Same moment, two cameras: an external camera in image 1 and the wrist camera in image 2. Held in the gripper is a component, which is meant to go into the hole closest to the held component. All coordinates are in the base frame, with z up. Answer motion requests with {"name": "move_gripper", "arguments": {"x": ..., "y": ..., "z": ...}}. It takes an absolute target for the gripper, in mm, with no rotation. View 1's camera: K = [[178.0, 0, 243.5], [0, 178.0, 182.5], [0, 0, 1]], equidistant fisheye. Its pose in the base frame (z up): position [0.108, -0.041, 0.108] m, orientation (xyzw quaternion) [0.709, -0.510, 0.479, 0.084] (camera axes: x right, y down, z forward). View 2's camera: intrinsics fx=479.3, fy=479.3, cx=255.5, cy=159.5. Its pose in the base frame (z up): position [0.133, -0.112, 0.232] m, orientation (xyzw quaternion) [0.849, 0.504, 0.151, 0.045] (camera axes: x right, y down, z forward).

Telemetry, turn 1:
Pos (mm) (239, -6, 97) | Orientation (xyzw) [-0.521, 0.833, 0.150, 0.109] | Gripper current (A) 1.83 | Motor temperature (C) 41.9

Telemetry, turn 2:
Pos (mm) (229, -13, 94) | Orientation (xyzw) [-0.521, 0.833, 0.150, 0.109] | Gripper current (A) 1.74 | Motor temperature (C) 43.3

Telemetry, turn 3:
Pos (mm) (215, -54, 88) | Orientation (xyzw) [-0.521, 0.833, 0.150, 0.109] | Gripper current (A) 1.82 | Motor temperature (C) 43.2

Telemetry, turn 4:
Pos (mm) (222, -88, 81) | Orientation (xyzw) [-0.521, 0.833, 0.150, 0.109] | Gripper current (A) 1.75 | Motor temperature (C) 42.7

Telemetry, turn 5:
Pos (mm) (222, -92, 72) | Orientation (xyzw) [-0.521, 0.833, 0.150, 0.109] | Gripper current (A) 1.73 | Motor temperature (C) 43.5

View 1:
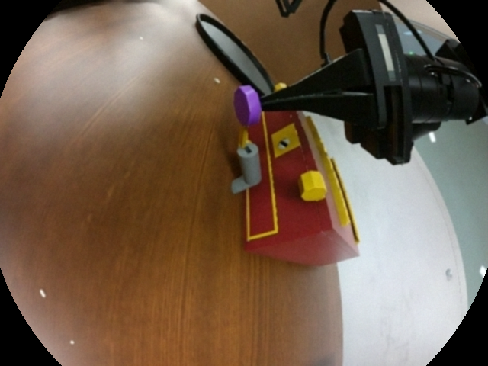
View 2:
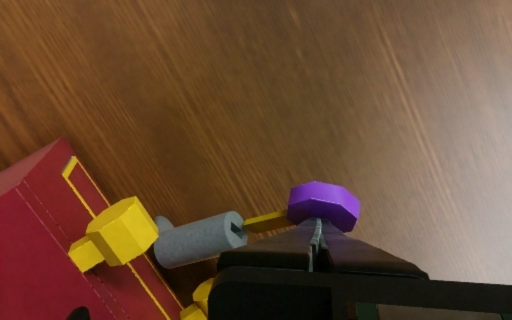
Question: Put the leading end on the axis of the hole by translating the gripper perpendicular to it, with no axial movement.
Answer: {"name": "move_gripper", "arguments": {"x": 219, "y": -95, "z": 76}}
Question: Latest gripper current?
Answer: 1.73 A
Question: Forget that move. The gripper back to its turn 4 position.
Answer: {"name": "move_gripper", "arguments": {"x": 222, "y": -88, "z": 81}}
